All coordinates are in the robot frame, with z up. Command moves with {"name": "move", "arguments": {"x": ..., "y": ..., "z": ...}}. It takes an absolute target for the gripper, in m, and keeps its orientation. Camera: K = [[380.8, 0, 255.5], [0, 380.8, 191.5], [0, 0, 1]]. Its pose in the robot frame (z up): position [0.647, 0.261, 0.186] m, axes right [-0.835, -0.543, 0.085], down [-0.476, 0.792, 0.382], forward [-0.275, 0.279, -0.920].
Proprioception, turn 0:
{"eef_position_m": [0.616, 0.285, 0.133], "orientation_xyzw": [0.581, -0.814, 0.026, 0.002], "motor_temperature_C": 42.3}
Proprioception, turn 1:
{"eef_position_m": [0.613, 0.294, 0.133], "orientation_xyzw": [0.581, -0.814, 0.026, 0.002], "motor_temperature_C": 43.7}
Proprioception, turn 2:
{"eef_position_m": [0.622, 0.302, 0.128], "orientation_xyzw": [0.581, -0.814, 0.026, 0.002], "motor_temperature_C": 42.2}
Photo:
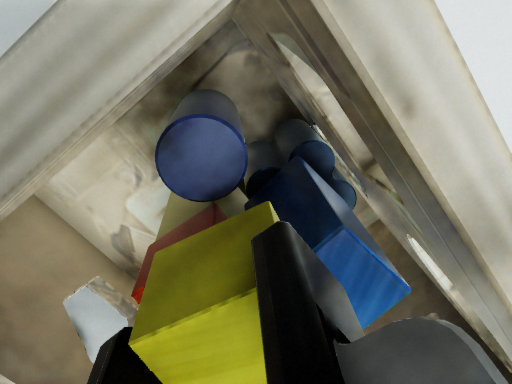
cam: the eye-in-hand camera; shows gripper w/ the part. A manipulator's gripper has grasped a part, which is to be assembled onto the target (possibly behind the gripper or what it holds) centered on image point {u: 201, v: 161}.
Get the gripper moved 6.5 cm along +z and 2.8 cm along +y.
{"name": "move", "arguments": {"x": 0.622, "y": 0.330, "z": 0.193}}

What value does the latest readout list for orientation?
[0.581, -0.814, 0.026, 0.002]
